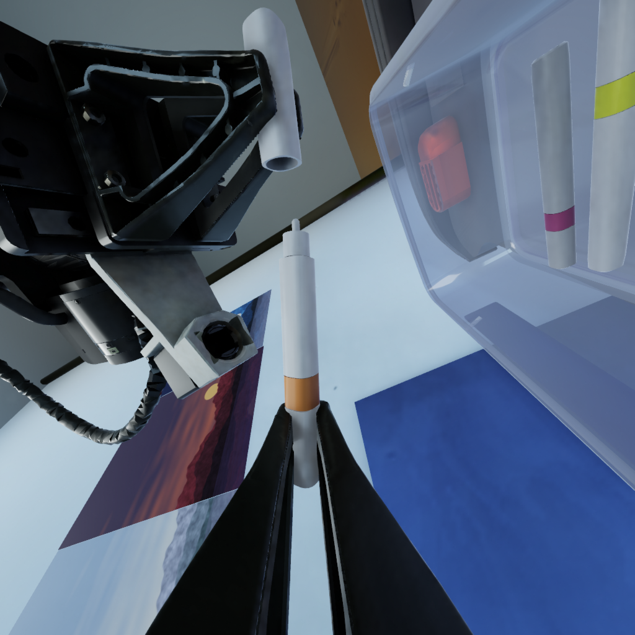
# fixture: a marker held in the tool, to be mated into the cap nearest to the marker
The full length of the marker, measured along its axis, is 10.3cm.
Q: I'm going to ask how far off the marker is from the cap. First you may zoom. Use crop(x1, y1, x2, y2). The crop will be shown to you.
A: crop(160, 110, 360, 310)
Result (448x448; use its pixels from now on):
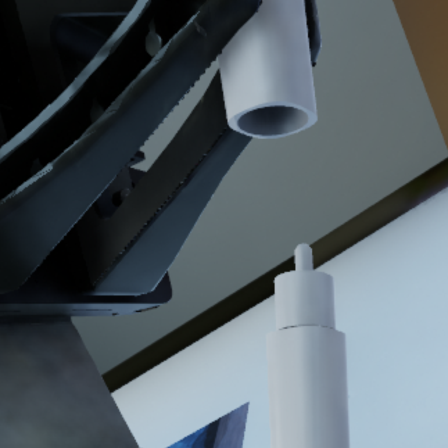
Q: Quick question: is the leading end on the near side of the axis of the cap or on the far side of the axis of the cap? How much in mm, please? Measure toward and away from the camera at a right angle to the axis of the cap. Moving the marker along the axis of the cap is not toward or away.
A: 4.5 mm to the far side
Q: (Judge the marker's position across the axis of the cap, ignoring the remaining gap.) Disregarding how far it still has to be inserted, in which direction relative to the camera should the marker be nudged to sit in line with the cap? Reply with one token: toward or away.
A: toward
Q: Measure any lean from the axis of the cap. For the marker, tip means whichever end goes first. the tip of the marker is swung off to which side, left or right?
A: right
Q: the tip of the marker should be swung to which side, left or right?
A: left
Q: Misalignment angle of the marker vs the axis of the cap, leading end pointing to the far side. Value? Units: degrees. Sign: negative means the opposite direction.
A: 12.5
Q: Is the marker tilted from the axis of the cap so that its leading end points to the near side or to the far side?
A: far side
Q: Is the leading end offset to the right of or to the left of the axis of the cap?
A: right
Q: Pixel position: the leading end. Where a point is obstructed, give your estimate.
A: (303, 244)
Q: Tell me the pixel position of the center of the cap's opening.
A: (273, 121)
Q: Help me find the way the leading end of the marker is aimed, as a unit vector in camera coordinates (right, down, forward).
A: [-0.04, -1.00, -0.03]
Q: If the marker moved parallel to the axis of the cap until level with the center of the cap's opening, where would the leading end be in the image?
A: (288, 131)
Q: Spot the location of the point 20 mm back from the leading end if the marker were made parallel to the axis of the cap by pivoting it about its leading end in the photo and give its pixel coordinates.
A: (318, 361)
